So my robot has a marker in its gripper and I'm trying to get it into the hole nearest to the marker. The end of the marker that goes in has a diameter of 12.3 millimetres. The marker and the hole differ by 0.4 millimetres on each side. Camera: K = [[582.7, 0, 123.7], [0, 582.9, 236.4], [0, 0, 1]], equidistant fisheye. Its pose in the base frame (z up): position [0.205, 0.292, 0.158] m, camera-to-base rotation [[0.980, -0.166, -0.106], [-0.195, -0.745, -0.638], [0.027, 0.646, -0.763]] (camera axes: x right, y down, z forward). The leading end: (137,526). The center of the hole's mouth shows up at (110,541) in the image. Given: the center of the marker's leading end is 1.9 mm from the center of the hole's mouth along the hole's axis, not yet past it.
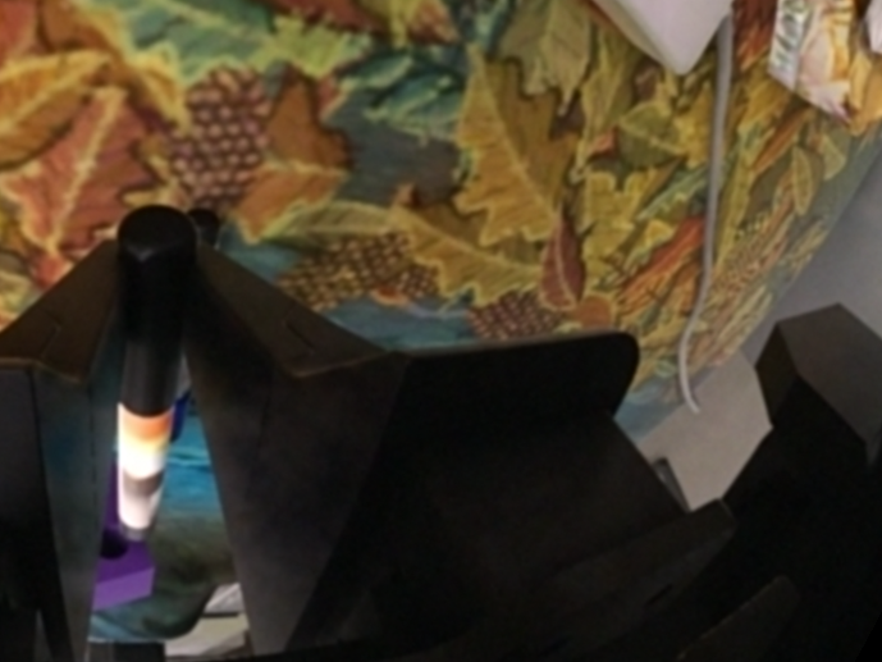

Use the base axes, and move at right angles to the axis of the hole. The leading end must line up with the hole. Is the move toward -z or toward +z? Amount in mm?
+z, 5 mm

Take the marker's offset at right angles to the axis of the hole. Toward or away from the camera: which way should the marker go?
Toward the camera

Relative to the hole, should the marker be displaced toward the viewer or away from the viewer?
Toward the viewer

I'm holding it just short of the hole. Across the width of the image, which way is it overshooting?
To the right.

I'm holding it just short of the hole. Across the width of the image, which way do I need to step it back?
To the left.

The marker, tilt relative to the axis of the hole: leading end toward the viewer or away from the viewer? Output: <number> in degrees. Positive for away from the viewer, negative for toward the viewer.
1

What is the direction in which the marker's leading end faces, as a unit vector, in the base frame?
[-0.20, -0.98, -0.02]

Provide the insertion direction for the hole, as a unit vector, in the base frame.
[-0.19, -0.98, 0.00]

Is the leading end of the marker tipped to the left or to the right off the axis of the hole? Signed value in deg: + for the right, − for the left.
0
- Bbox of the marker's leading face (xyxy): [120, 511, 154, 542]
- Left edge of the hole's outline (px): (91,541)
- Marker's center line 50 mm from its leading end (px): (142,463)
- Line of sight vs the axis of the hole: 20°
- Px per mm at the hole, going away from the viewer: 2.7
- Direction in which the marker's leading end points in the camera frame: [-0.01, 0.75, 0.66]
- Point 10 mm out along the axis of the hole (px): (110,531)
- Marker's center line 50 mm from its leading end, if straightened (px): (140,460)
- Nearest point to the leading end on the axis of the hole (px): (110,539)
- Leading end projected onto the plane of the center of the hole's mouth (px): (137,528)
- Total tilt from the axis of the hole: 1°
